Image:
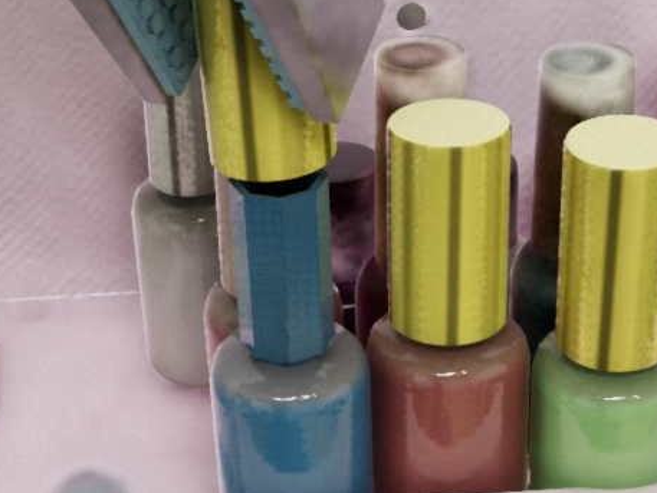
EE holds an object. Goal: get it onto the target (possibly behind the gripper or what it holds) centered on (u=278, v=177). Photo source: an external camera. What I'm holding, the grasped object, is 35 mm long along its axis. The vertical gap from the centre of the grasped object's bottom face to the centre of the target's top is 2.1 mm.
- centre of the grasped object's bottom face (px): (273, 154)
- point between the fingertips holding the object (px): (256, 39)
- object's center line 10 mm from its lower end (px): (268, 98)
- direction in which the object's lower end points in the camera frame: [0.08, 0.86, 0.50]
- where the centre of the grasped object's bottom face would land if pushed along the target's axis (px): (274, 165)

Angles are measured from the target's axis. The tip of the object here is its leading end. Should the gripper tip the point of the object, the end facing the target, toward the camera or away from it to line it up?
Away from it

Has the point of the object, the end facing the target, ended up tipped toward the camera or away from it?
Toward the camera

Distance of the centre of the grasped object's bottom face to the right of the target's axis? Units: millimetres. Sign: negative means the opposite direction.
-1

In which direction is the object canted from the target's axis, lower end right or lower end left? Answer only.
right

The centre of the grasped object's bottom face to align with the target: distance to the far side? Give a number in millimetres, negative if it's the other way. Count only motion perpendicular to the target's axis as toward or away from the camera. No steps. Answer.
-4

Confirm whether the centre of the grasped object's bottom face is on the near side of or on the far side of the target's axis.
far side
